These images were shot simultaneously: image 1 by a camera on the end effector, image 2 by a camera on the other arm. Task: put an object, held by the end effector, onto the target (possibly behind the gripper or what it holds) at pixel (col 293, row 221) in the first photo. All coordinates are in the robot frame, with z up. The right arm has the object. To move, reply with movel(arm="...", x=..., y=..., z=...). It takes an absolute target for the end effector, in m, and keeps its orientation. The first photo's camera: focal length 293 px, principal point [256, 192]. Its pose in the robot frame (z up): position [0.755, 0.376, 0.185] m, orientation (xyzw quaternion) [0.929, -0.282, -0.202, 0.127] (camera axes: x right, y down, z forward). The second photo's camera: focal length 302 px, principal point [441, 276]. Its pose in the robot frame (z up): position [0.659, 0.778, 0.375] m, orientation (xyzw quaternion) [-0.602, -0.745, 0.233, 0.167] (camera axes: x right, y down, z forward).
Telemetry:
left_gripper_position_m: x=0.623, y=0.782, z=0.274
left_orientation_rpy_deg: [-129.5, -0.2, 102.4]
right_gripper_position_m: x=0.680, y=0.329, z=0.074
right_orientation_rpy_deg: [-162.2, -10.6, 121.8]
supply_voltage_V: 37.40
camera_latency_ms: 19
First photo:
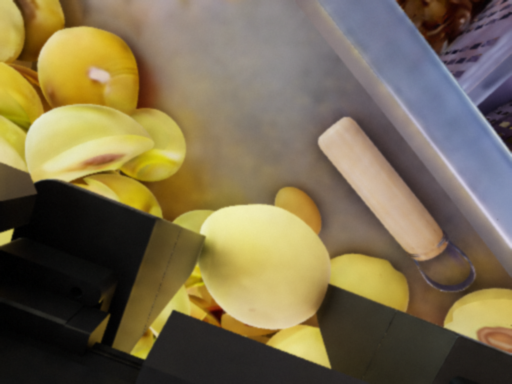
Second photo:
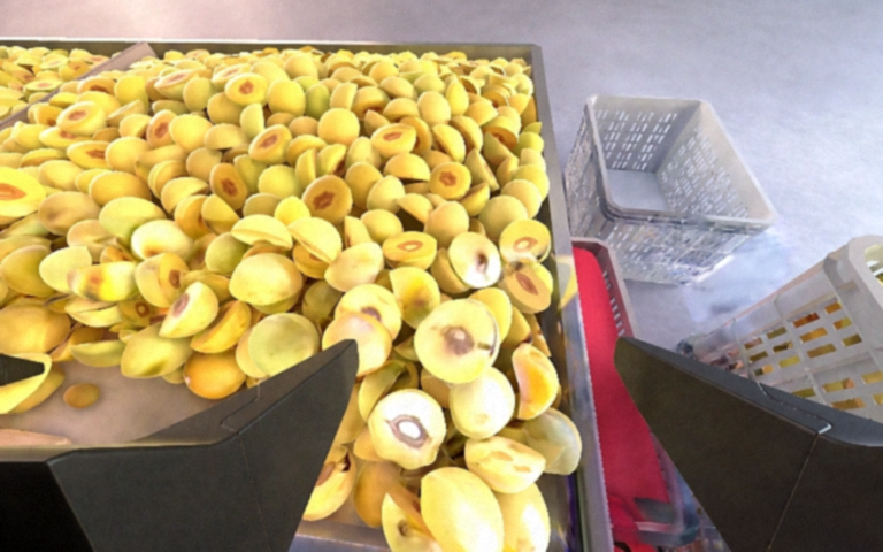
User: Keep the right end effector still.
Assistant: movel(arm="right", x=0.680, y=0.329, z=0.074)

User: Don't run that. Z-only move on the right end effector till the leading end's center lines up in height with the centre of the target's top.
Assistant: movel(arm="right", x=0.680, y=0.329, z=0.018)
